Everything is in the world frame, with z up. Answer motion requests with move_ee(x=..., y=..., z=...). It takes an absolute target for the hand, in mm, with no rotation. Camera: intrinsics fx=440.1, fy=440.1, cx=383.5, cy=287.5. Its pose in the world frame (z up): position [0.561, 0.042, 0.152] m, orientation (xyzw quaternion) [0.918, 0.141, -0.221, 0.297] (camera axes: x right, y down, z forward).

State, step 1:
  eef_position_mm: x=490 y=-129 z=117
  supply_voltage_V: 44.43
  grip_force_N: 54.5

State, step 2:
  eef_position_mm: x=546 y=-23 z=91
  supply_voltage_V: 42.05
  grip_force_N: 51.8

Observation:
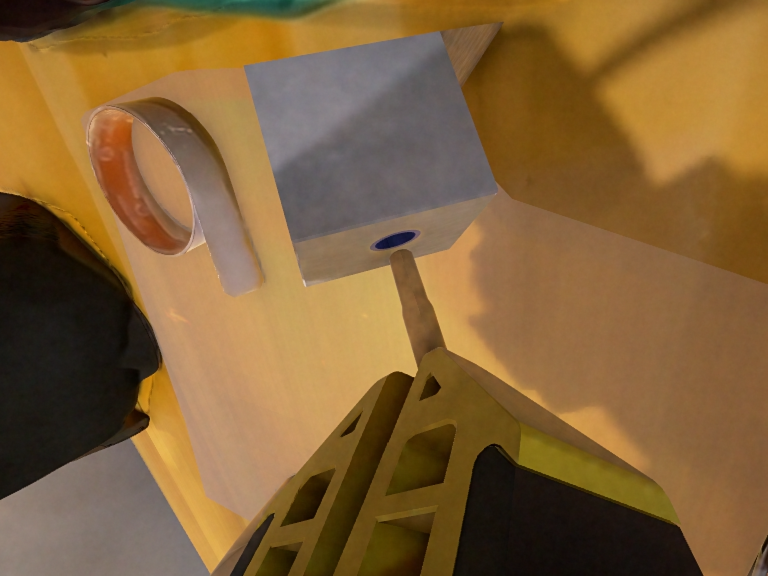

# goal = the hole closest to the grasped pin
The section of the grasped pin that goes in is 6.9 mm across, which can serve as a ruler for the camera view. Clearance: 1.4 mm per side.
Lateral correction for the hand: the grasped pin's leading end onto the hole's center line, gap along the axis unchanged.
move_ee(x=546, y=-23, z=91)
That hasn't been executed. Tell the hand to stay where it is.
move_ee(x=546, y=-23, z=91)
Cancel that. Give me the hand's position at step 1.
x=490 y=-129 z=117
